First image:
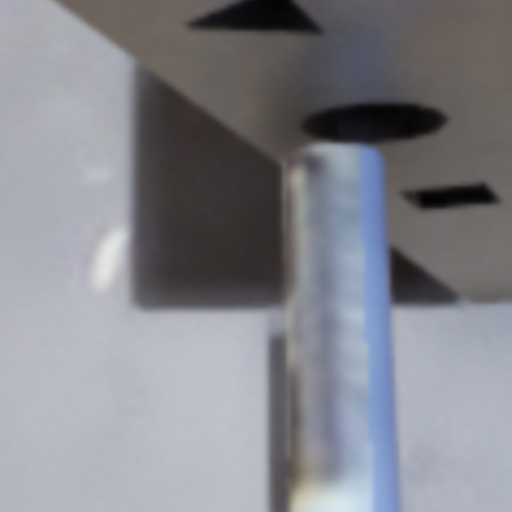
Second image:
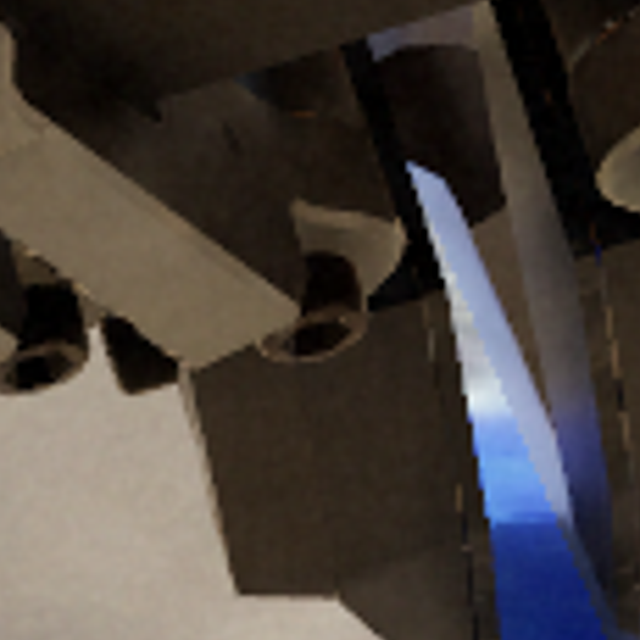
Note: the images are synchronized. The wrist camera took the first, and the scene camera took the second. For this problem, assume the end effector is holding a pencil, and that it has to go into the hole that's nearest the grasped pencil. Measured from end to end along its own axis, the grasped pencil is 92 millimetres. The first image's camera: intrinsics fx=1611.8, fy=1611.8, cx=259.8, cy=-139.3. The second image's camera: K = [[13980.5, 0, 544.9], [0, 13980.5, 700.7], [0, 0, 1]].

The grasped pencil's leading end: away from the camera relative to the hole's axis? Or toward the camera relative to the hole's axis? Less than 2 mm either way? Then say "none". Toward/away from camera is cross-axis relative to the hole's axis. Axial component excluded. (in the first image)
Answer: away
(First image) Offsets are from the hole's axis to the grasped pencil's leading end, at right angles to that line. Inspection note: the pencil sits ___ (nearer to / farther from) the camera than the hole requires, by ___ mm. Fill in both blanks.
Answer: Farther from, 3.1 mm
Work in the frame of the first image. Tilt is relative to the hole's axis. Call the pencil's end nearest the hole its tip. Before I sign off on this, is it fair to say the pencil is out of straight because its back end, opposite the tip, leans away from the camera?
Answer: No
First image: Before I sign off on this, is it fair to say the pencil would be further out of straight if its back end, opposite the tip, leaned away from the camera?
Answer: No
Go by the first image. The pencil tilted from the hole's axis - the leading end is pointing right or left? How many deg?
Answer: 0°
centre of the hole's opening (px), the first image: (373, 123)
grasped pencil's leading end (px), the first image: (333, 160)
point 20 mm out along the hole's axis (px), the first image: (387, 378)
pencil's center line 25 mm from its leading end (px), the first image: (344, 478)
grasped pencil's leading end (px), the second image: (382, 231)
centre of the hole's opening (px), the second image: (425, 143)
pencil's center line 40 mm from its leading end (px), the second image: (527, 581)
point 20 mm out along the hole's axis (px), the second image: (506, 338)
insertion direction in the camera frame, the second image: [-0.22, -0.53, 0.82]
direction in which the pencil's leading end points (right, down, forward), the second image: [-0.19, -0.47, 0.86]
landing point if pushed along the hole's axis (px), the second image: (374, 211)
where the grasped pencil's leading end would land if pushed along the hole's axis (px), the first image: (332, 135)
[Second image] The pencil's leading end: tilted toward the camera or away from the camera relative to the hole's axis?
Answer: away
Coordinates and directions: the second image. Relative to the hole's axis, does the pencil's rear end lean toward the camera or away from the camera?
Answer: toward
